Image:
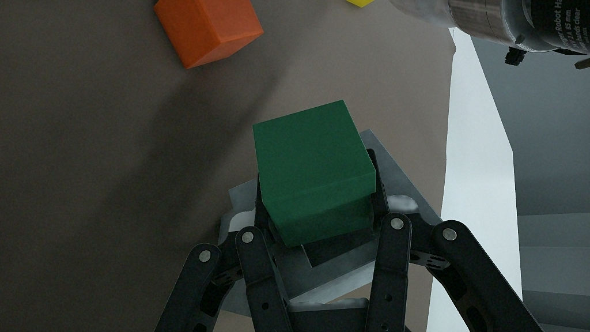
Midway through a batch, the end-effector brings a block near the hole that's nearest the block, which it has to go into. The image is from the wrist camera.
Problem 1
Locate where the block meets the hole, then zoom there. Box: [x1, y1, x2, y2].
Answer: [190, 52, 470, 332]
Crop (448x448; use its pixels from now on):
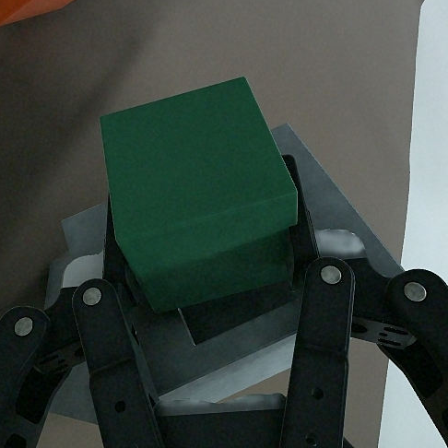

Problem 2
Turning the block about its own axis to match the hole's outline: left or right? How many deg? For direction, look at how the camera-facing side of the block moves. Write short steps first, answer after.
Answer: Across its leading end, its midline runs from (144, 254) to (273, 219)
Matched to the hole, that would run from (147, 263) to (269, 210)
So it's rolled about 10° left
So: right, 10°

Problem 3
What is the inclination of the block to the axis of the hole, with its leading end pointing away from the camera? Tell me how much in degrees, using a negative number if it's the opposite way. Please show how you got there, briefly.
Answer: If it were straight, the block would be seen about 31° from end-on
It's seen about 32° from end-on
Its back end leans 32 - 31 = 1° away from the camera, so its leading end points towards the camera
So: -1

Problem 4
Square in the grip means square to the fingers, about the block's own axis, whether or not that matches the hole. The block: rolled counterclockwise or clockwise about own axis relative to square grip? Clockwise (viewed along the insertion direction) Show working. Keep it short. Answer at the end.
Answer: Across its leading end, its midline runs from (144, 254) to (273, 219)
Square in the fingers, that would run from (143, 244) to (276, 228)
So it's rolled about 9° counterclockwise
So: counterclockwise

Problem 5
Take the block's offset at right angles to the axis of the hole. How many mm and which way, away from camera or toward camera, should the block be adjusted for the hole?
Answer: 6.9 mm toward the camera.

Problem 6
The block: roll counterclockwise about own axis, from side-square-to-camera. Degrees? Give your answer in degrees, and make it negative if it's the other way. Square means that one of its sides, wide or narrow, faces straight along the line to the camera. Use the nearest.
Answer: +1
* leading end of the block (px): (208, 236)
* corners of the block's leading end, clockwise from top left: (135, 202), (254, 169), (297, 278), (155, 315)
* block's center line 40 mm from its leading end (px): (191, 167)
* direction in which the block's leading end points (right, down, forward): [0.19, 0.60, 0.77]
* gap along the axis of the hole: 2.1 mm
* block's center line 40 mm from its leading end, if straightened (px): (189, 169)
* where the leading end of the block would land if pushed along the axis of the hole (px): (209, 239)
